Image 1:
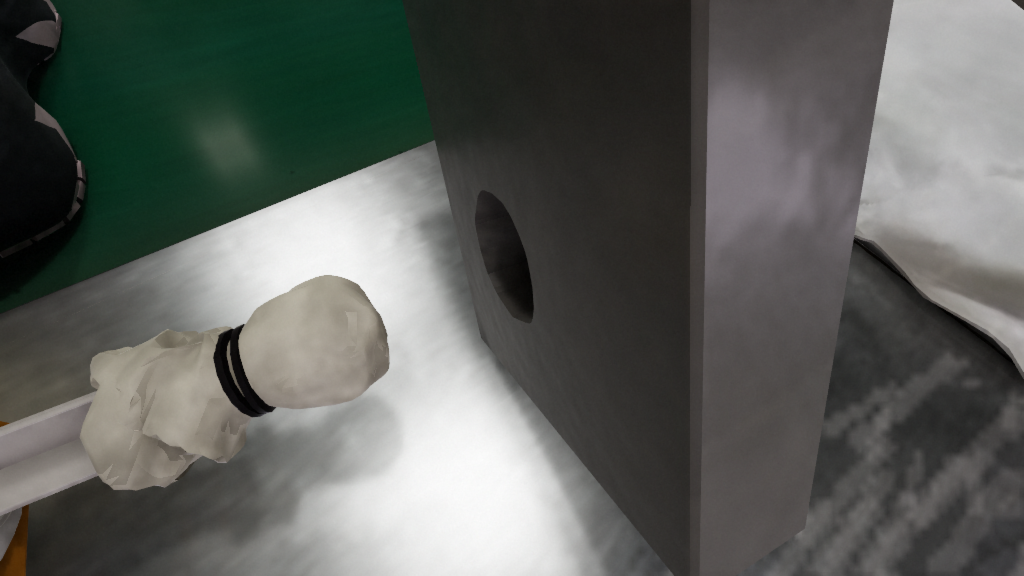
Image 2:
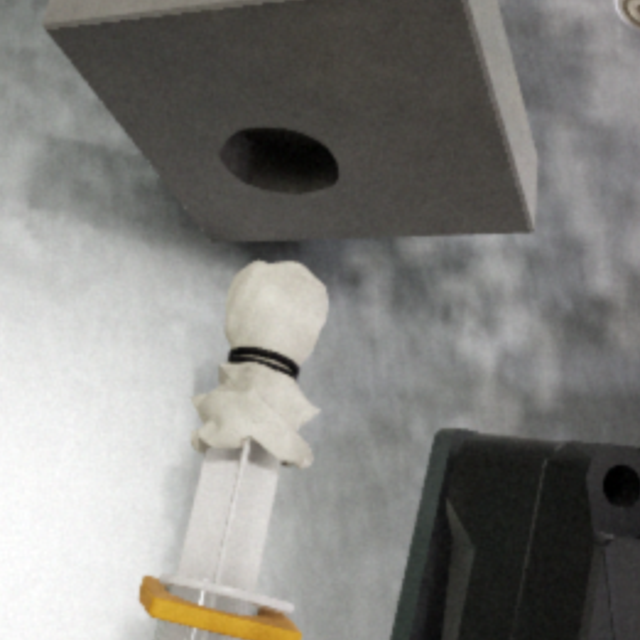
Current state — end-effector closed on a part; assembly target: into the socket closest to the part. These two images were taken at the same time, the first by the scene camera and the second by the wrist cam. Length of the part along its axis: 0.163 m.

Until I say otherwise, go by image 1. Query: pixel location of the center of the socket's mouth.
(502,259)
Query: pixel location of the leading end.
(382,322)
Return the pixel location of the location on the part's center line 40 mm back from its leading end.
(109,429)
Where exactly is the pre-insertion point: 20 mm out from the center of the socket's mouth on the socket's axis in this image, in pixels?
(394,294)
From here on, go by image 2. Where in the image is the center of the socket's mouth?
(280,162)
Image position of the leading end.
(287,267)
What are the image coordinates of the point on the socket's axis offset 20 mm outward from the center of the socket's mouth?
(263,248)
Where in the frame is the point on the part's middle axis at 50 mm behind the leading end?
(228,533)
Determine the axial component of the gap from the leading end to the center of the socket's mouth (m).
0.0234 m
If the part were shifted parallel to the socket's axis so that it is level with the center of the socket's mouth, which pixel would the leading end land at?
(304,166)
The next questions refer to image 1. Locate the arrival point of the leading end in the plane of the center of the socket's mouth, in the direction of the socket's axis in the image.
(514,276)
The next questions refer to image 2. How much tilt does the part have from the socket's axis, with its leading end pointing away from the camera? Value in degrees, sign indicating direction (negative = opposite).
-7
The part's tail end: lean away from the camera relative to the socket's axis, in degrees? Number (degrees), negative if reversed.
7
